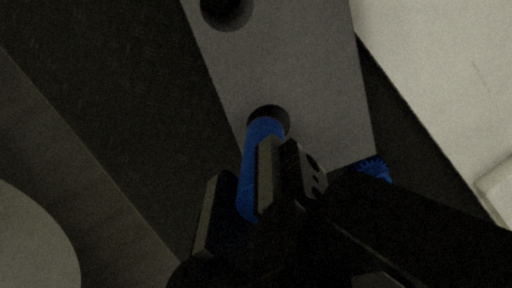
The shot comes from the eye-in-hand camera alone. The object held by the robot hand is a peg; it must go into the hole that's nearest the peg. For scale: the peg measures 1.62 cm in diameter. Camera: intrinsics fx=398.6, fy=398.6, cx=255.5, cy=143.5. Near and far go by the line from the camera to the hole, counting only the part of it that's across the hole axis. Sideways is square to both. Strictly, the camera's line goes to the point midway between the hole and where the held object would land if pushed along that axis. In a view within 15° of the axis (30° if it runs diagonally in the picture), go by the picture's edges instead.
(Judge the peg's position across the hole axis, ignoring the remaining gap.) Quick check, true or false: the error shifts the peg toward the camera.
True
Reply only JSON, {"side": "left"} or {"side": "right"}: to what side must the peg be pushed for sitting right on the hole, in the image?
{"side": "right"}
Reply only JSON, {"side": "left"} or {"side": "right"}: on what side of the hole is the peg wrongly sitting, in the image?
{"side": "left"}
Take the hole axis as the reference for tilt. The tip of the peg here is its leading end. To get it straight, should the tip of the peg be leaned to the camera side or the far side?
Lean it 5° to the camera side.
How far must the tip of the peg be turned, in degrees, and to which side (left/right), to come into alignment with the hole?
12 degrees, left
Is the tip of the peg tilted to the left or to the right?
The tip is tilted to the right.
